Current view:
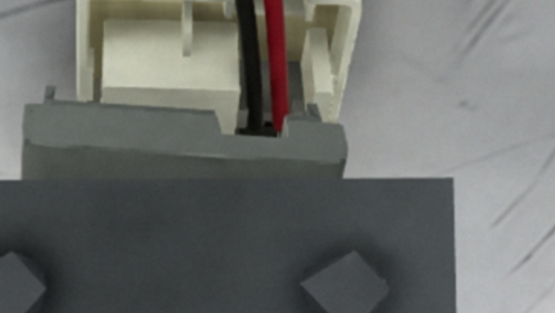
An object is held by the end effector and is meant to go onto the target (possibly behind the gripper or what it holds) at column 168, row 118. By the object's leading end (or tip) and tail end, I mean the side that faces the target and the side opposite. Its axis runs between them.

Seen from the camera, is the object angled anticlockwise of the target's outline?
No
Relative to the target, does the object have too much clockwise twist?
Yes.
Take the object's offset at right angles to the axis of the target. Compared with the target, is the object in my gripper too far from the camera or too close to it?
It's too close to the camera.
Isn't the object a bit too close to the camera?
Yes
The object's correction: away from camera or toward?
Away from the camera.
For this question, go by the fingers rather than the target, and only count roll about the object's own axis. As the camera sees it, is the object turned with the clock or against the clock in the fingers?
with
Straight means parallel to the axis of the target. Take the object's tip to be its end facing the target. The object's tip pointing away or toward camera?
away
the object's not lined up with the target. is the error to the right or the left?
to the right
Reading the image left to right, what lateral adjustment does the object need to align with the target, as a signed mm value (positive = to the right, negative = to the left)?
-1 mm
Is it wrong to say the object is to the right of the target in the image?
No
